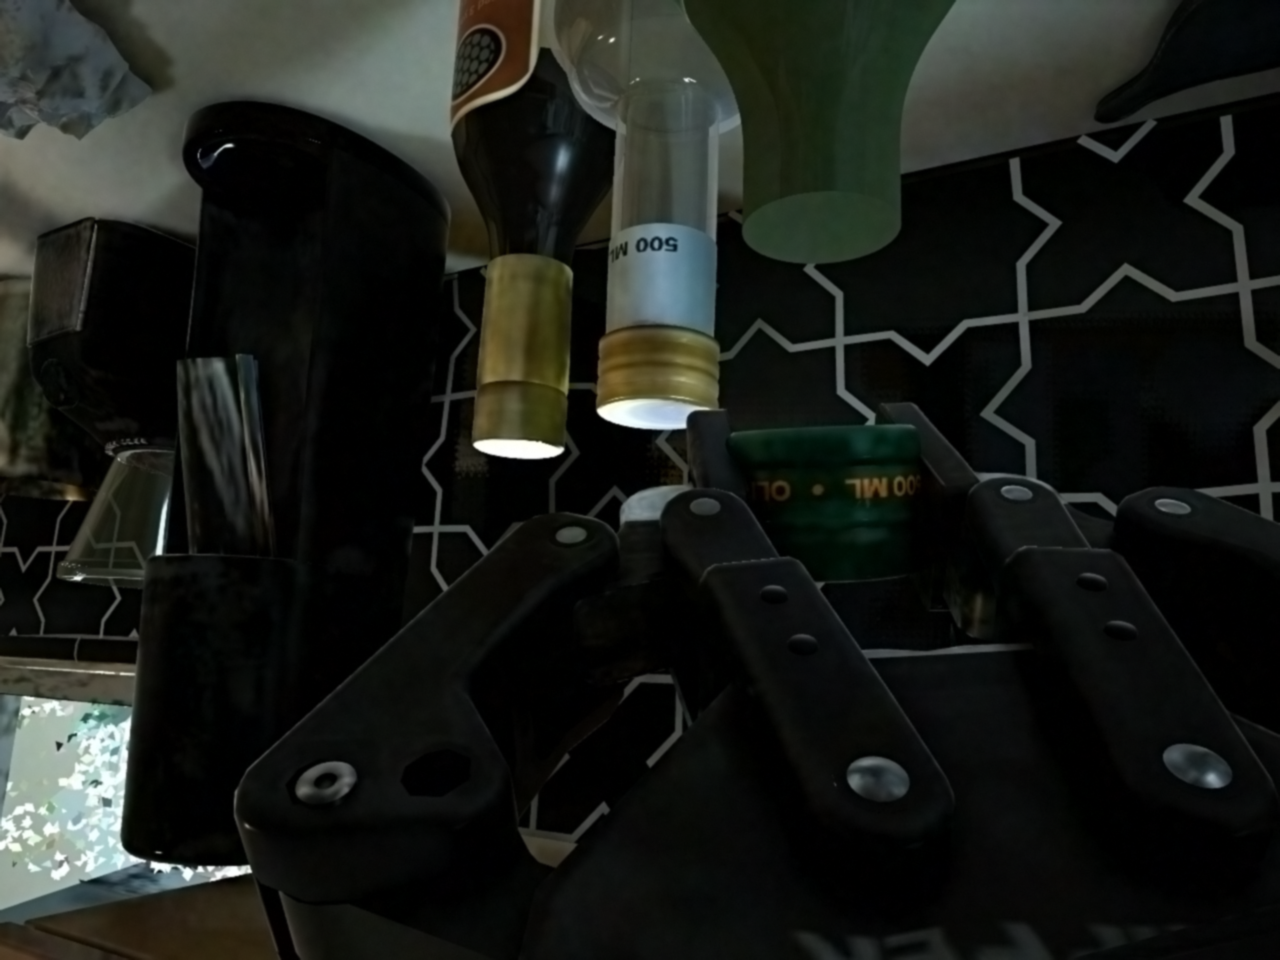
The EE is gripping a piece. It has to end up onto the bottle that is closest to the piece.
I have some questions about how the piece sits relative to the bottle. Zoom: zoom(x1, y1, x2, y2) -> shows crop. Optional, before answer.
zoom(560, 110, 1180, 730)
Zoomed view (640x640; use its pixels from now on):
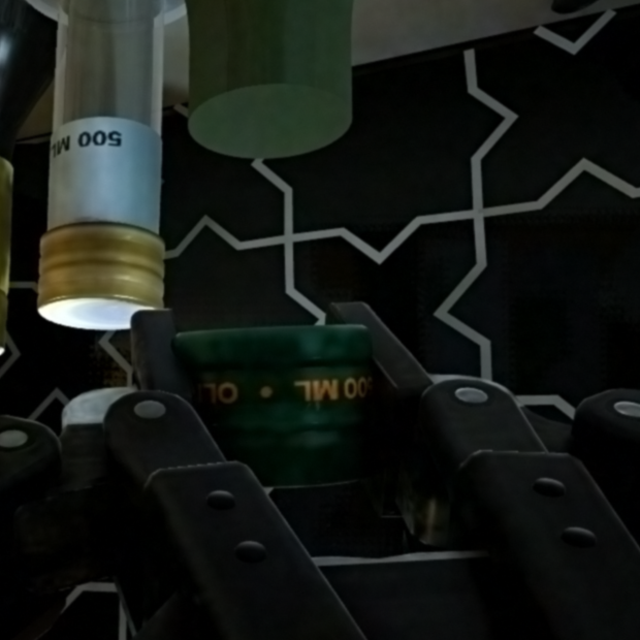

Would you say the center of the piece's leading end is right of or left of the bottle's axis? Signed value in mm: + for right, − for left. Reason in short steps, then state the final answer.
Leading end at (269, 329), bottle at (268, 124)
Gap along the axis ≈ 31.2 mm
Pushed straight on, it lands at (269, 145)
Its miss has a component of 0.6 px right
Scale that way ≈ 6.35 px/mm
Offset = 0.6 / 6.35 = 0.1 mm
Answer: +0.1

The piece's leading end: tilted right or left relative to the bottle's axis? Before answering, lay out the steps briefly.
Leading end at (269, 329)
20 mm back along its center line: (273, 455)
If it were straight, that would be at (269, 455)
The difference has a component of 4.6 px right
At about 6.52 px/mm, that's 4.6 / 6.52 = 0.7 mm
Its rear end leans asin(0.7 / 20) = 2° that way, so its leading end points left
Answer: left

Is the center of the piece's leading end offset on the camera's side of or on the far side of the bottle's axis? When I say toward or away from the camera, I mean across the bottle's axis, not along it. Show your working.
Leading end at (269, 329), bottle at (268, 124)
Gap along the axis ≈ 31.2 mm
Pushed straight on, it lands at (269, 145)
Its miss has a component of 21.6 px away from the camera
Scale that way ≈ 2.79 px/mm
Offset = 21.6 / 2.79 = 7.7 mm
Answer: far side

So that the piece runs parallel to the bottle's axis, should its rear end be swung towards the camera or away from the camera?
towards

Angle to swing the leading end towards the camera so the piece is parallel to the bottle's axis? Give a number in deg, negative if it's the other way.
-13
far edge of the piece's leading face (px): (268, 331)
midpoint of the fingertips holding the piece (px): (244, 355)
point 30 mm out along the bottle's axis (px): (268, 309)
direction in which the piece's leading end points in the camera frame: [-0.04, -1.00, -0.02]
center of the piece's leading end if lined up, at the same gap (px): (268, 316)
